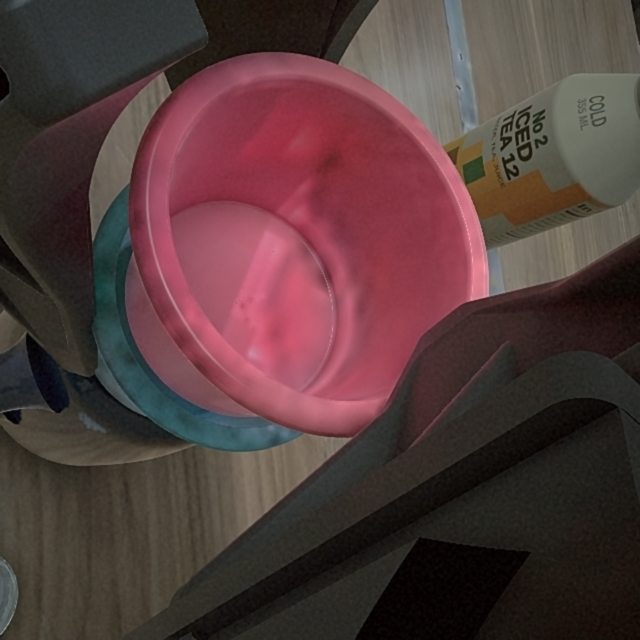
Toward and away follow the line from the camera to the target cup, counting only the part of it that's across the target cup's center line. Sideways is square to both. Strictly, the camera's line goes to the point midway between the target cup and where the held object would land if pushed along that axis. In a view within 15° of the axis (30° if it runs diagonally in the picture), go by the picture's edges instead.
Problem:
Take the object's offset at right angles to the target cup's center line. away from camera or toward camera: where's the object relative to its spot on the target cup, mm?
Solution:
toward camera, 7 mm
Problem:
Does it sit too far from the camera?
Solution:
No.
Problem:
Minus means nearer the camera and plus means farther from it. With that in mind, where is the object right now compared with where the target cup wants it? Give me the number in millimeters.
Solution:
-7 mm
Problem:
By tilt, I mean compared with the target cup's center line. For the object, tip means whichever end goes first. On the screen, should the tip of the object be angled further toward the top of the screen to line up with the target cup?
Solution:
Yes
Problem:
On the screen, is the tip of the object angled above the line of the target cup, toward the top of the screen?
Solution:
No
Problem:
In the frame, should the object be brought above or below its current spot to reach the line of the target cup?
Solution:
Above
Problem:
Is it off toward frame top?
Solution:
No
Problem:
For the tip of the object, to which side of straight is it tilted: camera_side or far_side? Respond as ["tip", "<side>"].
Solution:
["tip", "far_side"]
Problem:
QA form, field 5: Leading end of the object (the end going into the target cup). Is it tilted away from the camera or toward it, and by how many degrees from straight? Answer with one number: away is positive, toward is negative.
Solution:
2°
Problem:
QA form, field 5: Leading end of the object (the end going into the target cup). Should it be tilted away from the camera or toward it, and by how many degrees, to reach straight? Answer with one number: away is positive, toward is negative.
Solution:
-2°
